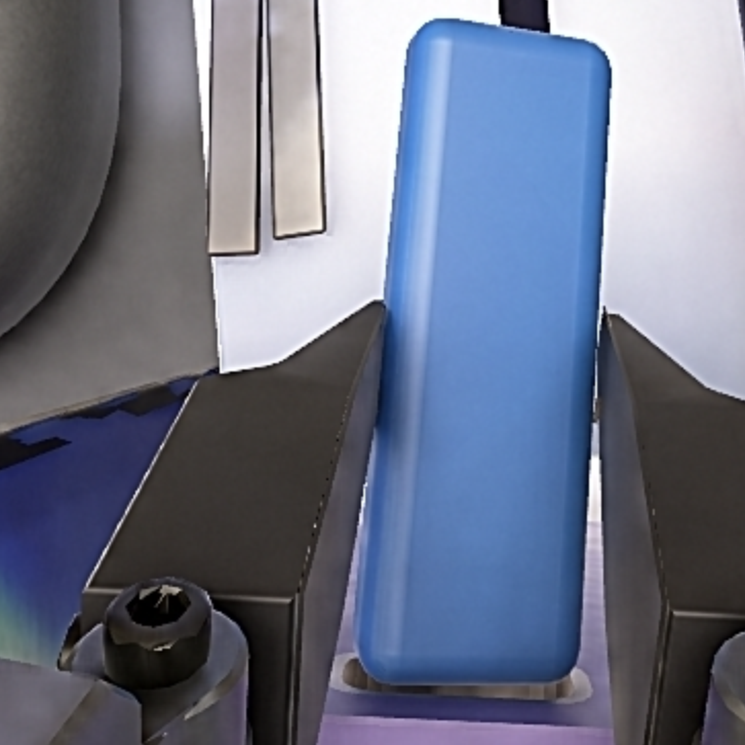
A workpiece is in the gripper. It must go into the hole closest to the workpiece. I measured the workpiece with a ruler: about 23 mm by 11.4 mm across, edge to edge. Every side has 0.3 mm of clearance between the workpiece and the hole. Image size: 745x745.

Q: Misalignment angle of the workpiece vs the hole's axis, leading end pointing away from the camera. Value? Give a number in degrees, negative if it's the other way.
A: -1
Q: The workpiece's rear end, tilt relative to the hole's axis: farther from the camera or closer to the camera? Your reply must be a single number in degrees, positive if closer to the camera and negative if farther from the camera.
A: -1
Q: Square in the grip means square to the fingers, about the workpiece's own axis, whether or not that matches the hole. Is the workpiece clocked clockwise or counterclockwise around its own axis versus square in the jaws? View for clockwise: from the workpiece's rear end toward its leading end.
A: counterclockwise
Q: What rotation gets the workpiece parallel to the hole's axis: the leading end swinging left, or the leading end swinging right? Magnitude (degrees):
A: 0°
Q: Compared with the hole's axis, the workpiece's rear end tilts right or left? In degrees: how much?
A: 0°
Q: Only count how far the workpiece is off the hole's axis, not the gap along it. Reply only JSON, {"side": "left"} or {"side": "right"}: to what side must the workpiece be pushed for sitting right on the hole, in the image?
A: {"side": "left"}
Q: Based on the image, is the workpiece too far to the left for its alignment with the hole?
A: No
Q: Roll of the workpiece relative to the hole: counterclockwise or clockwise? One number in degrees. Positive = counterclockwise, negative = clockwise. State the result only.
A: 12
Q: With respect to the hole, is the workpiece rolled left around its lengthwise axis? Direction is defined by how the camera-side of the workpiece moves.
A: no
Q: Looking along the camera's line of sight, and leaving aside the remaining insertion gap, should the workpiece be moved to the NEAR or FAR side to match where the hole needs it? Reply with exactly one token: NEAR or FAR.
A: FAR
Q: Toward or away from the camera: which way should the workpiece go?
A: Away from the camera
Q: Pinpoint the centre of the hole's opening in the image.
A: [458, 676]
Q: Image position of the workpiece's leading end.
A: [465, 679]
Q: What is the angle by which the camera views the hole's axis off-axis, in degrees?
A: 74°
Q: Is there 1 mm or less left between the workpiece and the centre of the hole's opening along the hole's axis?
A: yes
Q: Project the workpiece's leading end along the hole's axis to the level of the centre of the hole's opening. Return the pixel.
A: [464, 682]
